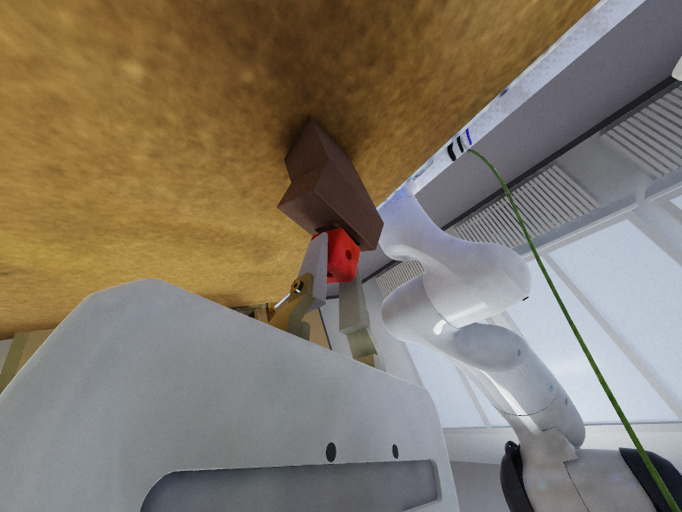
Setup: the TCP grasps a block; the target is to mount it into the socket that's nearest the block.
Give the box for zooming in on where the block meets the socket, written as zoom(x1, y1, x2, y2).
zoom(280, 170, 380, 270)
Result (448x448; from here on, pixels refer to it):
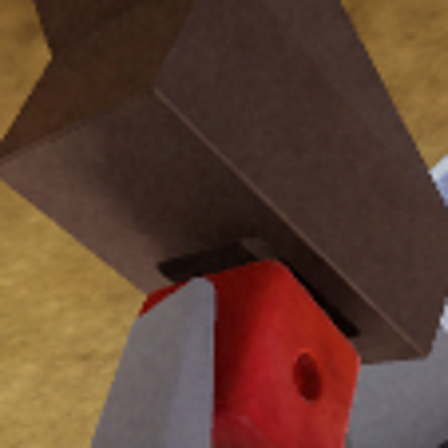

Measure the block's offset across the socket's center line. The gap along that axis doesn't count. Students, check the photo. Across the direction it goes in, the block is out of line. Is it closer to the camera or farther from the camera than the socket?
Closer

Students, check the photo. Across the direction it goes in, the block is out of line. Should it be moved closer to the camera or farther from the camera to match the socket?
Farther

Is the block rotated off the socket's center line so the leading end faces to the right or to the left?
left

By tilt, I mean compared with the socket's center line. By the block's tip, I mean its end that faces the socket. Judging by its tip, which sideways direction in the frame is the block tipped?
Left

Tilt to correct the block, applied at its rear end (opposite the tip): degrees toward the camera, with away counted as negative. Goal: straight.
-8.8°

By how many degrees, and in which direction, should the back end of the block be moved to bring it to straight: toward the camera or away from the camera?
8.8°, away from the camera

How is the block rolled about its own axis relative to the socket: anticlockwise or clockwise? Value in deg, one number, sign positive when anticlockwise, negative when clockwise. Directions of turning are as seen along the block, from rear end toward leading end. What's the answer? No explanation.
-6.8

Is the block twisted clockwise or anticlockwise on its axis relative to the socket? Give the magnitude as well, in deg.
clockwise, 6.8°
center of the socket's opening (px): [256, 299]
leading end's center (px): [256, 321]
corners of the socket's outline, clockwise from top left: [149, 264], [259, 235], [365, 335], [253, 350]
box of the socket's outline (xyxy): [149, 235, 365, 350]
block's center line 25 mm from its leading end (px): [225, 425]
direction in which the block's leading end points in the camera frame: [0.22, -0.82, 0.53]
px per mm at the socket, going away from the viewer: 2.2
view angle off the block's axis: 54.6°
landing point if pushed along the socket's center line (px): [269, 288]
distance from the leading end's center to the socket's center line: 0.70 cm
